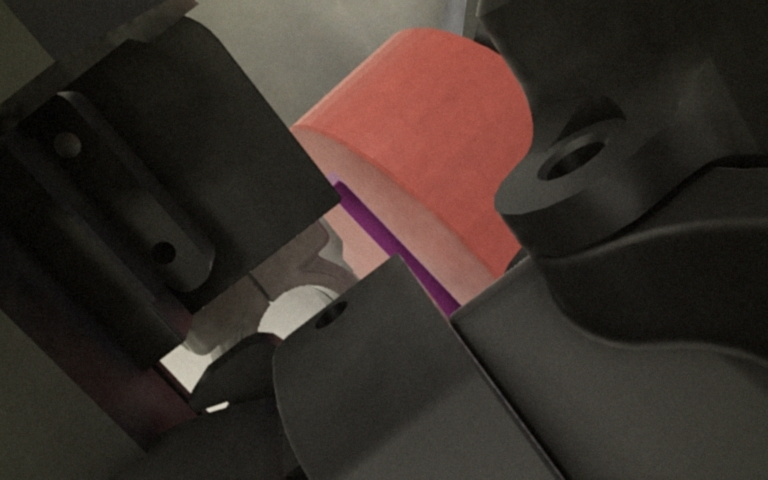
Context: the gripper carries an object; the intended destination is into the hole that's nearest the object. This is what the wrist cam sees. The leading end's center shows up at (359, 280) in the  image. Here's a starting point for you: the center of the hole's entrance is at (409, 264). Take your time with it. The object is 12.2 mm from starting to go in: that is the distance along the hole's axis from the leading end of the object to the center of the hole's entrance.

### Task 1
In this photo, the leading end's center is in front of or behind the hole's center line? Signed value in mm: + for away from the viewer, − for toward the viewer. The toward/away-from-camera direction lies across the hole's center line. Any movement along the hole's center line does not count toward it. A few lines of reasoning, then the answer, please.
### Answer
Leading end at (359, 280), hole at (409, 264)
Gap along the axis ≈ 12.2 mm
Pushed straight in, it lands at (395, 244)
Its miss has a component of 4.6 px toward the viewer
Scale that way ≈ 0.98 px/mm
Offset = 4.6 / 0.98 = 4.7 mm
Final answer: -4.7

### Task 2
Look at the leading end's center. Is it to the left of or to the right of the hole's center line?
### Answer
Left

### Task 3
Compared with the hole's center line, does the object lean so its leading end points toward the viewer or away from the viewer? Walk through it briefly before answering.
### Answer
If it were straight, the object would be seen about 80° from end-on
It's seen about 71° from end-on
Its rear end leans 80 - 71 = 9° toward the viewer, so its leading end points away from the viewer
Final answer: Away

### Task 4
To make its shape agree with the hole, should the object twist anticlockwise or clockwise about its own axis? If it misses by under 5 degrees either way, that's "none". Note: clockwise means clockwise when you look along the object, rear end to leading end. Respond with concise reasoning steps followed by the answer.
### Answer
Across its leading end, its midline runs from (296, 199) to (416, 354)
Matched to the hole, that would run from (289, 204) to (427, 355)
So it's rolled about 14° clockwise
Final answer: Anticlockwise

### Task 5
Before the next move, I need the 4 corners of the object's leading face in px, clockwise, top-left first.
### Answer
(285, 202), (308, 197), (431, 357), (401, 351)

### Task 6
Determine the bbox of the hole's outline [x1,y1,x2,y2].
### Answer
[327, 178, 497, 342]

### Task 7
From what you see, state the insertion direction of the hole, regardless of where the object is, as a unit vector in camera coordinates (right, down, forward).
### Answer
[0.69, -0.69, 0.23]

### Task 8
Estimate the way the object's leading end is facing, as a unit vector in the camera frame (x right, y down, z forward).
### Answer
[0.66, -0.64, 0.39]
